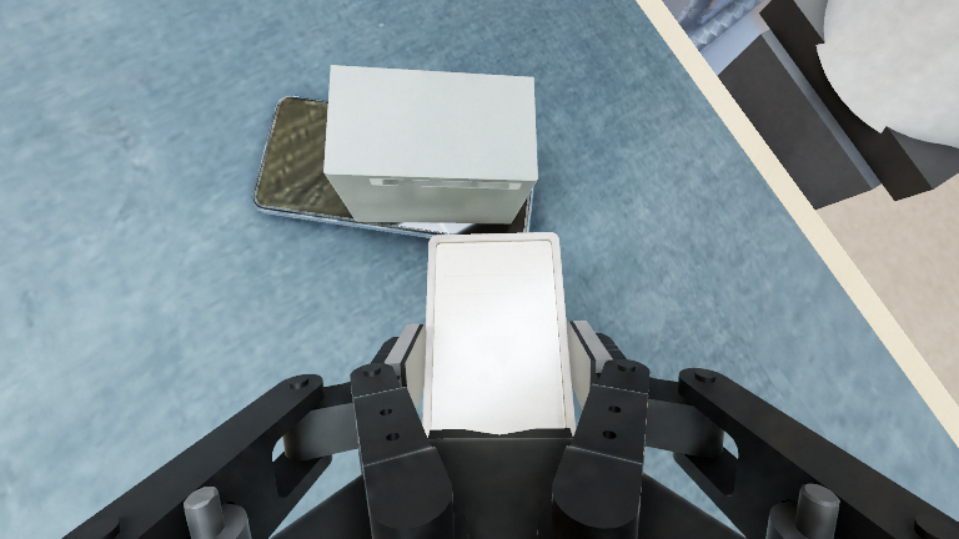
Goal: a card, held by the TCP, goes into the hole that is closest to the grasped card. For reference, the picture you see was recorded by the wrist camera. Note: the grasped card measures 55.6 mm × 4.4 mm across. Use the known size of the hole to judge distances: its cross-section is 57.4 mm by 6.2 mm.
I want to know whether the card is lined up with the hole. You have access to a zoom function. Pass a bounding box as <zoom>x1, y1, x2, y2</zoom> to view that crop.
<zoom>310, 120, 700, 510</zoom>
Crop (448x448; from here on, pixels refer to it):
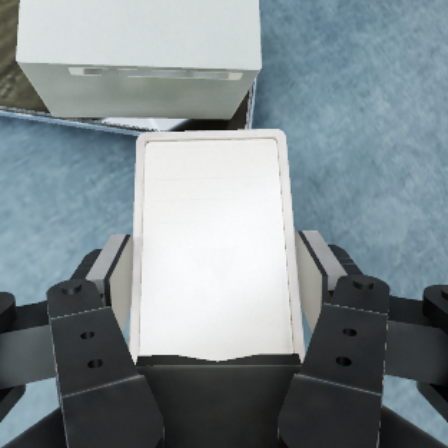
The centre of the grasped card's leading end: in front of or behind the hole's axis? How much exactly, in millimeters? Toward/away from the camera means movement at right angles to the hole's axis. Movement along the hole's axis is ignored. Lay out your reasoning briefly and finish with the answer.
Leading end at [210, 132], hole at [157, 73]
Gap along the axis ≈ 24.2 mm
Pushed straight in, it lands at [209, 72]
Its miss has a component of 1.4 px toward the viewer
Scale that way ≈ 1.03 px/mm
Offset = 1.4 / 1.03 = 1.4 mm
=> 1.4 mm in front
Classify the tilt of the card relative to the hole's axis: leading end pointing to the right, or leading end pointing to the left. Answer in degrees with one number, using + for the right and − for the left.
0
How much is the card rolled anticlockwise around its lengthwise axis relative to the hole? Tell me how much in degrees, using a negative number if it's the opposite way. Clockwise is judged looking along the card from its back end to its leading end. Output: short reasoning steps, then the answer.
Across its leading end, its midline runs from [139, 134] to [282, 130]
Matched to the hole, that would run from [139, 130] to [279, 134]
So it's rolled about 8° anticlockwise
=> +8
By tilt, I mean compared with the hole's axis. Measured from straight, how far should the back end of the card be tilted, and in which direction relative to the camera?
9°, away from the camera
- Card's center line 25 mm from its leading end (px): [212, 195]
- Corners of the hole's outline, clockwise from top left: [80, 68], [231, 72], [228, 79], [83, 74]
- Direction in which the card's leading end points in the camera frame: [-0.01, -0.94, 0.34]
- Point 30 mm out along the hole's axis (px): [156, 148]
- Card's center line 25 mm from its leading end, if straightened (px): [211, 198]
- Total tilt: 9°
